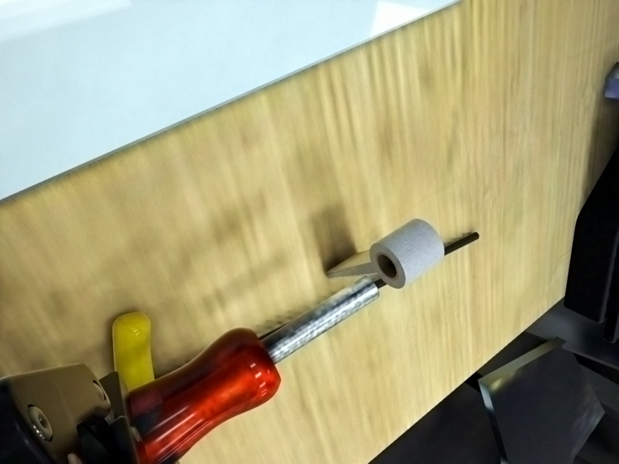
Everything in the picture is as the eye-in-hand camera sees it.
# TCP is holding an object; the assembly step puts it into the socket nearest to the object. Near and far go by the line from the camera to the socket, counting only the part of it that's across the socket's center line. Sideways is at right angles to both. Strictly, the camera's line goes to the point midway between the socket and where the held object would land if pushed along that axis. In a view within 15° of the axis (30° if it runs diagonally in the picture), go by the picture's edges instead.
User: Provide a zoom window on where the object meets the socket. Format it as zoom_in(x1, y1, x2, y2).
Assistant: zoom_in(270, 210, 410, 350)
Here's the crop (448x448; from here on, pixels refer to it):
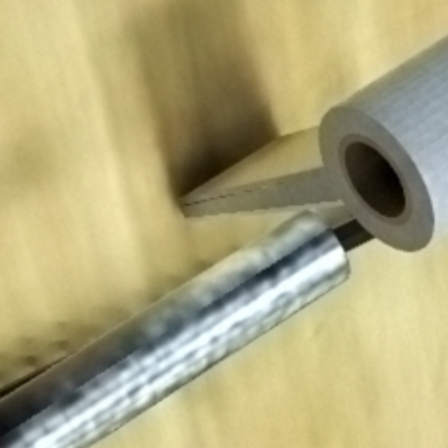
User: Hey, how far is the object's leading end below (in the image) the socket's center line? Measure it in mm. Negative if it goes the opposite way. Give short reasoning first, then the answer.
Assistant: Leading end at (325, 243), socket at (374, 179)
Gap along the axis ≈ 10.9 mm
Pushed straight in, it lands at (389, 200)
Its miss has a component of 25.9 px toward the bottom of the picture
Scale that way ≈ 7.95 px/mm
Offset = 25.9 / 7.95 = 3.3 mm
Answer: 3.3
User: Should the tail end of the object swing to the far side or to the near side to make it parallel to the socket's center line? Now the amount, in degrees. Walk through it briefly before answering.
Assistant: If it were straight, the object would be seen about 63° from end-on
It's seen about 70° from end-on
Its tail end leans 70 - 63 = 7° to the far side, so its leading end points to the near side
Answer: 7° to the near side
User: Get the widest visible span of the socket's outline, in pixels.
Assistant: 87
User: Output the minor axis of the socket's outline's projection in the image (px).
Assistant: 42
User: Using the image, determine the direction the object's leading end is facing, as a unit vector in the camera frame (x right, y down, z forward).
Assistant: [0.83, -0.47, 0.29]
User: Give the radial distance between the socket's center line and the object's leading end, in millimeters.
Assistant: 3.3
